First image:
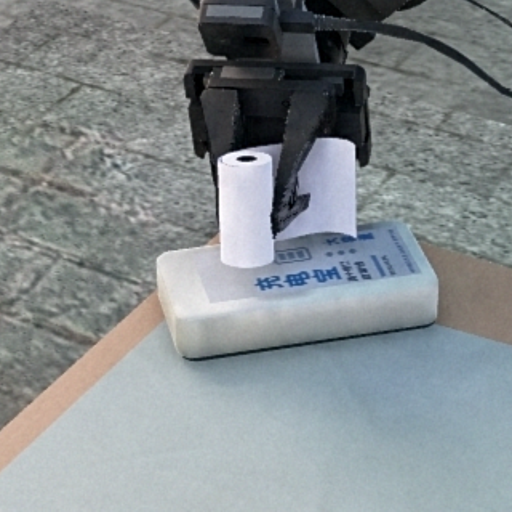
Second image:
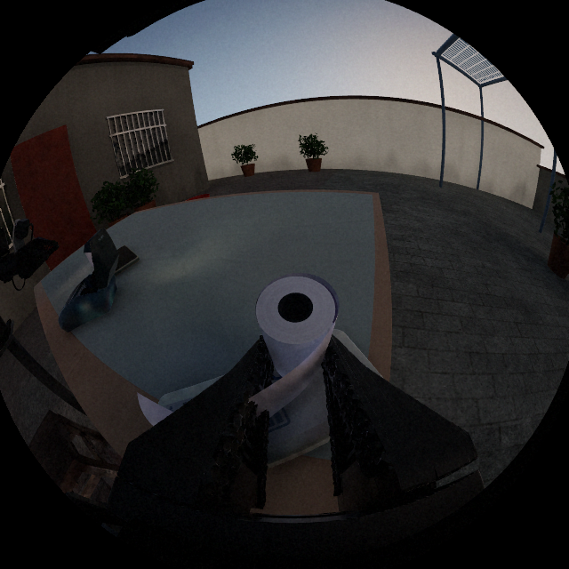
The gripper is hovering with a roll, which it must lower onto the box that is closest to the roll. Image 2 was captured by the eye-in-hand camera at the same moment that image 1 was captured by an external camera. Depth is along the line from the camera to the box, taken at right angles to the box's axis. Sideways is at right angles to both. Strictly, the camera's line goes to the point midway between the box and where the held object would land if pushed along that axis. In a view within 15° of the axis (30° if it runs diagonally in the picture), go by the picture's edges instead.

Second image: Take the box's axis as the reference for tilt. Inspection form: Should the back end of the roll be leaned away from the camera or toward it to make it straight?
The back end should be leaned 14° away from the camera.

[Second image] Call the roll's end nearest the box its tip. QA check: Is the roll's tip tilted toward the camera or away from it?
The tip is tilted 14° away from the camera.

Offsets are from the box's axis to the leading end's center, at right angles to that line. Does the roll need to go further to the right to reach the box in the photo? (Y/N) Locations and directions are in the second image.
N
